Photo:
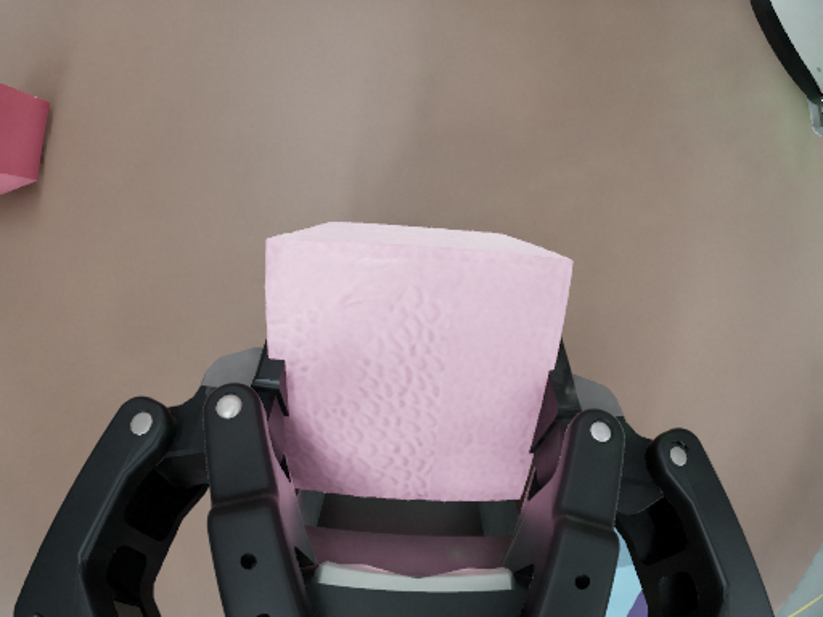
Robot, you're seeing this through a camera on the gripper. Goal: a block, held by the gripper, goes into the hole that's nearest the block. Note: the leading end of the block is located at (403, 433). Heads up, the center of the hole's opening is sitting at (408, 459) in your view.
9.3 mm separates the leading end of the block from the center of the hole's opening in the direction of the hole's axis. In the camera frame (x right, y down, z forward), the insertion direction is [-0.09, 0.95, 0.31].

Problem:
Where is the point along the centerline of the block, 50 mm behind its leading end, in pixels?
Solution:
(414, 272)

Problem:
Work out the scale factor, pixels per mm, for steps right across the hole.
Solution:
3.1

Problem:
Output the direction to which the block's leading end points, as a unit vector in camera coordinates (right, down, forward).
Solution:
[-0.07, 0.96, 0.26]

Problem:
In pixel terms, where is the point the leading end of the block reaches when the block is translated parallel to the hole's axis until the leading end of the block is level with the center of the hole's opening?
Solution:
(400, 455)

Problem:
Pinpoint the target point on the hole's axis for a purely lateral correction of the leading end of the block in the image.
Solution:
(411, 436)

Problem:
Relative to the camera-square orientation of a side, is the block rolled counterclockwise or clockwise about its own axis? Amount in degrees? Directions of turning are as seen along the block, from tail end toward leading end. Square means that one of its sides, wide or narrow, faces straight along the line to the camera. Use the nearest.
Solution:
Counterclockwise, 1 degree

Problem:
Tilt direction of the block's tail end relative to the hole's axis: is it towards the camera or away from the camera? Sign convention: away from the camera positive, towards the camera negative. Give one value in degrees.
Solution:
3

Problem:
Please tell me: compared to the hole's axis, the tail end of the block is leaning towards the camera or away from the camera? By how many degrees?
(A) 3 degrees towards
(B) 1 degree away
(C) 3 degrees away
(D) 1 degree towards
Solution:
C

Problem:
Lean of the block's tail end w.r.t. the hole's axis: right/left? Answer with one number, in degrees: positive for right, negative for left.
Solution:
-1

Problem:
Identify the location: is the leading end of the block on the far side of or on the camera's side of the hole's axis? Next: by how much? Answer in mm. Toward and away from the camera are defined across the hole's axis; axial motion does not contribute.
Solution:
Far side, 1 mm

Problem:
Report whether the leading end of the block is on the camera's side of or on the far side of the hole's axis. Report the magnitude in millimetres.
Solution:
Far side, 1 mm

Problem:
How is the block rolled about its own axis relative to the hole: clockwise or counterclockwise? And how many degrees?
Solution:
0 degrees
